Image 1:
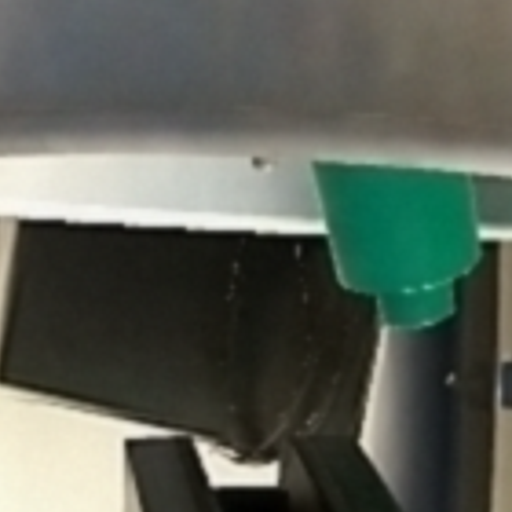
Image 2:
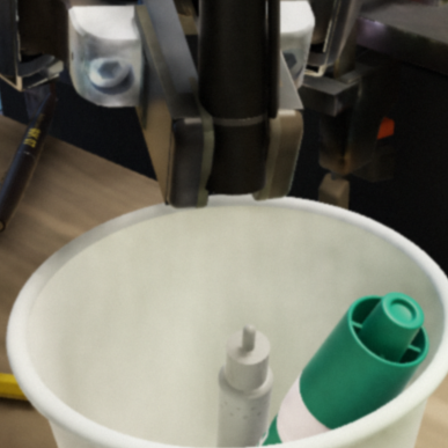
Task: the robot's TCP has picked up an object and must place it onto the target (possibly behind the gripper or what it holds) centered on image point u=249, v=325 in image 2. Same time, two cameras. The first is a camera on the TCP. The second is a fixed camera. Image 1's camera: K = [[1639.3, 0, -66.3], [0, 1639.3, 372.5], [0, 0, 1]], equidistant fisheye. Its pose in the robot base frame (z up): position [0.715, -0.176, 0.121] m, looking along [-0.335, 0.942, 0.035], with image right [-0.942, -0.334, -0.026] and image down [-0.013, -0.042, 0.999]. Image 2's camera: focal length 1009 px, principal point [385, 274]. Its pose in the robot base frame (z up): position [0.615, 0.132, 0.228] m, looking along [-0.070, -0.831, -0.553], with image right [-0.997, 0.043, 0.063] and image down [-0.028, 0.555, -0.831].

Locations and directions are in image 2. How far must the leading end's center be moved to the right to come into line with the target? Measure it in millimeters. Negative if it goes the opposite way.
2.6
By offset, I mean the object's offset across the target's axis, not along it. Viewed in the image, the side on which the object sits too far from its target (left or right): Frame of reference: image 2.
Left
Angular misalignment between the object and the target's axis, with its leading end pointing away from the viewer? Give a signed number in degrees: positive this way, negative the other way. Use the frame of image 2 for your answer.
-4.5
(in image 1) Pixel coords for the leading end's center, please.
[235, 488]
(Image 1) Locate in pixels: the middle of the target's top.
[264, 171]
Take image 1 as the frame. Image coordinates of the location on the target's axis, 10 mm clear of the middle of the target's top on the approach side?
[262, 268]
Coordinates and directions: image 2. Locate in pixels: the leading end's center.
[233, 181]
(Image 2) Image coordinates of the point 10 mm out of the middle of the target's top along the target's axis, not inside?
[248, 284]
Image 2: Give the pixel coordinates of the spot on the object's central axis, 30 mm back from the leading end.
[233, 18]
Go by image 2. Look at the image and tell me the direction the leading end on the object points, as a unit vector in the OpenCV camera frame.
[-0.08, 0.87, 0.48]
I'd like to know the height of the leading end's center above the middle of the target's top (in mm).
32.5 mm
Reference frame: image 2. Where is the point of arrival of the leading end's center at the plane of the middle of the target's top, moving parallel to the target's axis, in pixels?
[236, 324]
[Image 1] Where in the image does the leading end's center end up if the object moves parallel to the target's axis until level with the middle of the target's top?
[244, 169]
